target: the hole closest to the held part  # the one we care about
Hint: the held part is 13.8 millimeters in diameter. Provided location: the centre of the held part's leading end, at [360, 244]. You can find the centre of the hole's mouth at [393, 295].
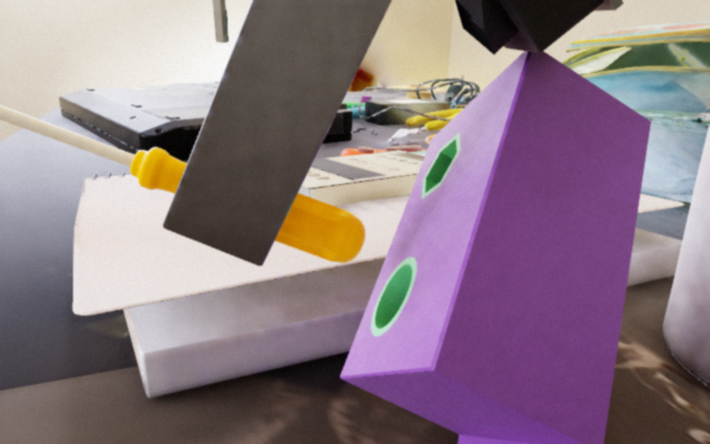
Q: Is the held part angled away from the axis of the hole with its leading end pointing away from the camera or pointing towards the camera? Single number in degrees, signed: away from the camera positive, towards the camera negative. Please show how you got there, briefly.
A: If it were straight, the held part would be seen about 78° from end-on
It's seen about 76° from end-on
Its rear end leans 78 - 76 = 2° towards the camera, so its leading end points away from the camera
=> 2

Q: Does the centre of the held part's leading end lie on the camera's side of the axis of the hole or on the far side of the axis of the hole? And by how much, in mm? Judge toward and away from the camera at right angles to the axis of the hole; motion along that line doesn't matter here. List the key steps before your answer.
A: Leading end at [360, 244], hole at [393, 295]
Gap along the axis ≈ 11.5 mm
Pushed straight in, it lands at [397, 263]
Its miss has a component of 10.6 px away from the camera
Scale that way ≈ 1.15 px/mm
Offset = 10.6 / 1.15 = 9.2 mm
=> Far side, 9.2 mm

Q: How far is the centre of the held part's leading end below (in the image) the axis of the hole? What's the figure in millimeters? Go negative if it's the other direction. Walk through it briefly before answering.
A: Leading end at [360, 244], hole at [393, 295]
Gap along the axis ≈ 11.5 mm
Pushed straight in, it lands at [397, 263]
Its miss has a component of 30.6 px up in the image
Scale that way ≈ 3.88 px/mm
Offset = 30.6 / 3.88 = 7.9 mm
=> -7.9

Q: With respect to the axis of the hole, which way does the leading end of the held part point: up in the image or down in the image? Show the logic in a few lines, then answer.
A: Leading end at [360, 244]
50 mm back along its center line: [172, 175]
If it were straight, that would be at [184, 151]
The difference has a component of 27.4 px down in the image
At about 4.1 px/mm, that's 27.4 / 4.1 = 6.7 mm
Its rear end leans asin(6.7 / 50) = 8° that way, so its leading end points up in the image
=> Up
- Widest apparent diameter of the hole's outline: 71 px
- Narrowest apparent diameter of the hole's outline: 22 px
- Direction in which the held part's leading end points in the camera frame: [0.91, 0.34, 0.22]
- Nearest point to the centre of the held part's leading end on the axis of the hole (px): [352, 275]
